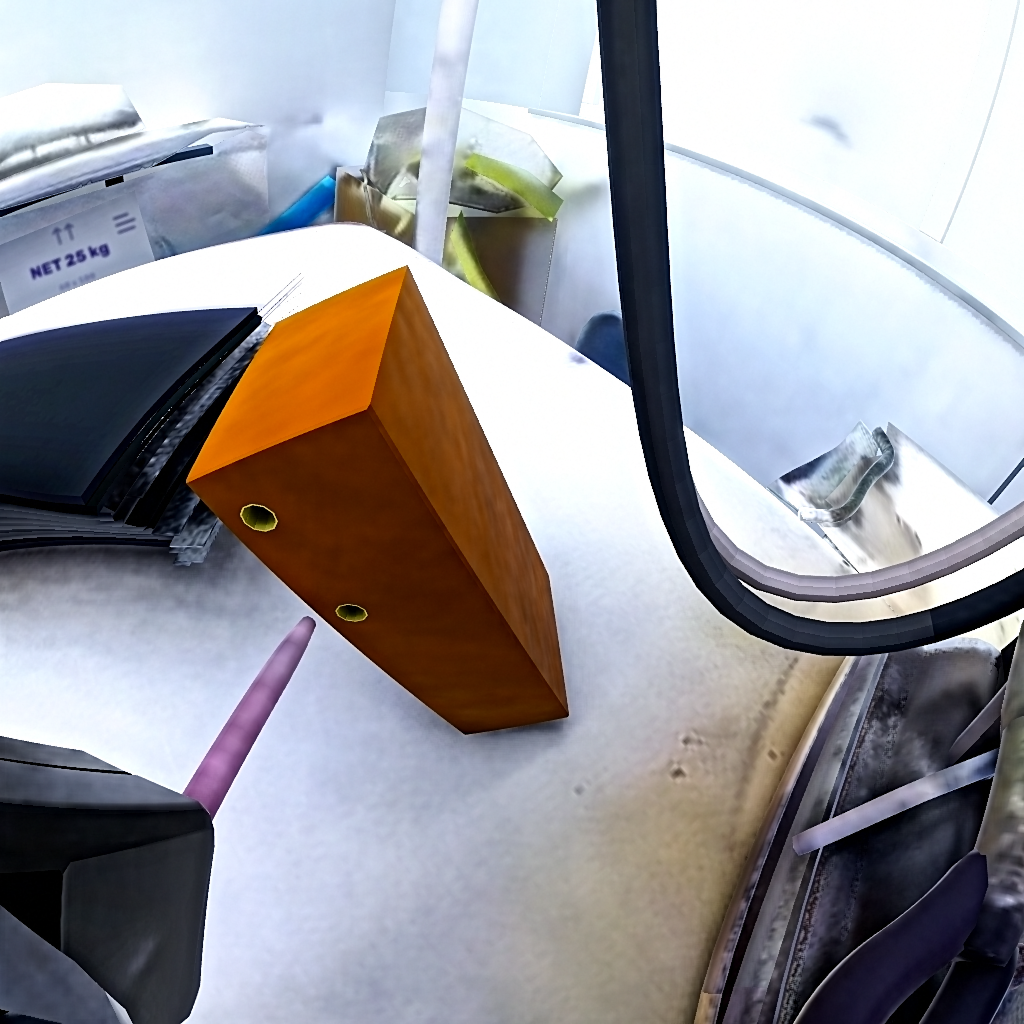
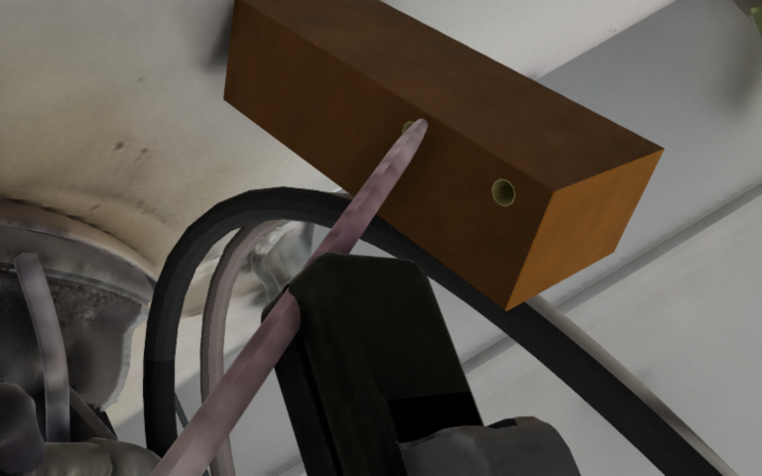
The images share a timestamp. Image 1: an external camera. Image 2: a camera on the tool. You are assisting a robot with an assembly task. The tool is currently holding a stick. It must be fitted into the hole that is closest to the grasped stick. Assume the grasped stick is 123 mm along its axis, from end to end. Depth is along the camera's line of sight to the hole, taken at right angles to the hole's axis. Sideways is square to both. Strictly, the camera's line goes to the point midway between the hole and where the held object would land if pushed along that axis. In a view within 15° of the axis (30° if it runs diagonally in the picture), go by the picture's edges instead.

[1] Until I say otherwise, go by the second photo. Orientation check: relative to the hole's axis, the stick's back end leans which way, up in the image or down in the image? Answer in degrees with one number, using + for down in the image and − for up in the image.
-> 19

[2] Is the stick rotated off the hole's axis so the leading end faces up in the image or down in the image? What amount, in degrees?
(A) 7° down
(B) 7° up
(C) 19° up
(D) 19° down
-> C

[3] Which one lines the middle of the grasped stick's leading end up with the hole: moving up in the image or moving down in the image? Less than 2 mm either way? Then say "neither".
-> neither

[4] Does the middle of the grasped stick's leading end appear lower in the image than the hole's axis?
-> No

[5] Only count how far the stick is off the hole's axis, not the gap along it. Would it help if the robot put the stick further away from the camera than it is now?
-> Yes

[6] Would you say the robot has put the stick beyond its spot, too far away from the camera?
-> No

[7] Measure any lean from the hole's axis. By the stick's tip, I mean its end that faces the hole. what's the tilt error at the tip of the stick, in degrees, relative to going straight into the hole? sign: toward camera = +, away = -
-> -21°
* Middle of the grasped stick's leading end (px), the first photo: (308, 622)
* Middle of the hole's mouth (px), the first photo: (351, 613)
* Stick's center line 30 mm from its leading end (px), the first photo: (229, 750)
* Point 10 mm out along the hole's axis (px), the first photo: (345, 665)
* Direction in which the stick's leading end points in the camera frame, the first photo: [0.00, -0.33, 0.94]
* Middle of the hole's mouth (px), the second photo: (411, 133)
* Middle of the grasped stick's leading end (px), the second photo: (421, 124)
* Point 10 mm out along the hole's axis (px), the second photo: (378, 141)
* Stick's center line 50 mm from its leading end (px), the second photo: (329, 257)
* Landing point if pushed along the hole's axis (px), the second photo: (433, 121)
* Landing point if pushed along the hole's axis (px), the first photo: (311, 604)
